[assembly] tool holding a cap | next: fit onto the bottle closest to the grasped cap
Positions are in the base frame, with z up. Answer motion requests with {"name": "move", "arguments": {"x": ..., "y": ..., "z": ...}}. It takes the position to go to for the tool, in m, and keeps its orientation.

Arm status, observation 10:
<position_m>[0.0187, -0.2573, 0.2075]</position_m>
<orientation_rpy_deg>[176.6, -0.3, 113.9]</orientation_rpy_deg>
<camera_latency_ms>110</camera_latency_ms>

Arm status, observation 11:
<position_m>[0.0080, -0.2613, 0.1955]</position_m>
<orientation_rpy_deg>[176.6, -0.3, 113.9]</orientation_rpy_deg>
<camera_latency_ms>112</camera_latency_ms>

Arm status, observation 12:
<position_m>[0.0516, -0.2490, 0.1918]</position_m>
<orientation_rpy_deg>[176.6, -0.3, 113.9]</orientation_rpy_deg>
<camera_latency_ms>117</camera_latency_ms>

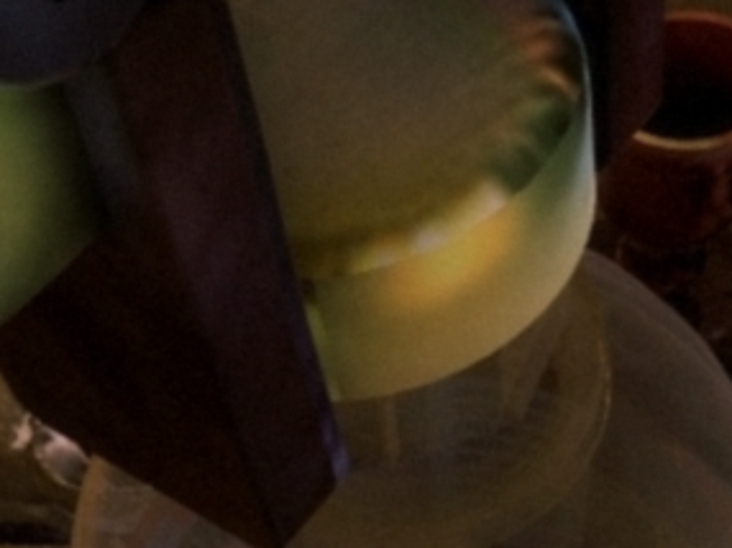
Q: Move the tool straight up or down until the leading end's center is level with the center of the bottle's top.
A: {"name": "move", "arguments": {"x": 0.0516, "y": -0.2490, "z": 0.1841}}
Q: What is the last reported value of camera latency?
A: 117 ms
